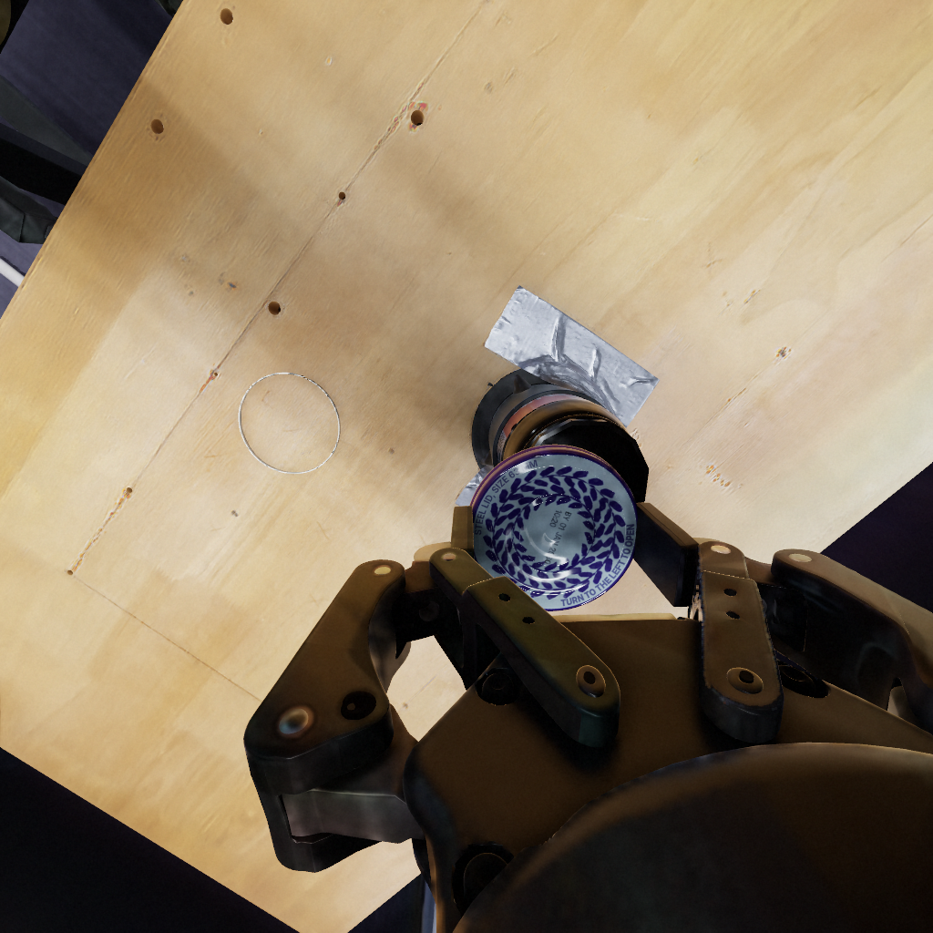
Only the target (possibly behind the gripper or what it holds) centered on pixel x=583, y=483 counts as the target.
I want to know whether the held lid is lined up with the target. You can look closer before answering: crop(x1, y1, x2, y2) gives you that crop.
crop(390, 430, 780, 820)
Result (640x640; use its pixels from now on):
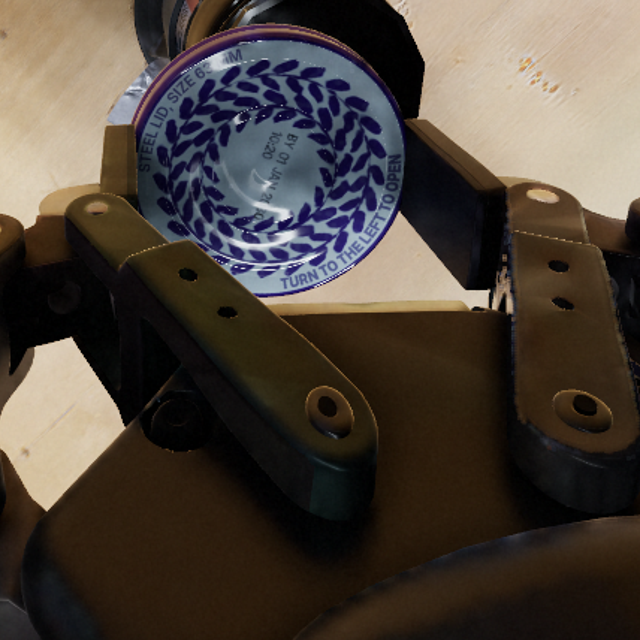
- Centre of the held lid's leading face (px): (263, 159)
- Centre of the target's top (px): (317, 88)
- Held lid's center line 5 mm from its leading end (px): (267, 167)
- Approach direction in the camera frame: [0.03, -0.25, 0.97]
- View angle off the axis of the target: 21.6°
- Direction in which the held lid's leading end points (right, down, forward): [-0.01, -0.23, 0.97]
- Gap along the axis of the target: 29.1 mm
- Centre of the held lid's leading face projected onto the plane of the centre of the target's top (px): (245, 119)
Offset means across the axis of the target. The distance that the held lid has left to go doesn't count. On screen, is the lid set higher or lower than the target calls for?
lower
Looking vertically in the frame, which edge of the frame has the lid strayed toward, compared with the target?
The bottom edge
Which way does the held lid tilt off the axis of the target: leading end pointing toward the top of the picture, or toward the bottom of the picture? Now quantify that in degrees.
1.1° down
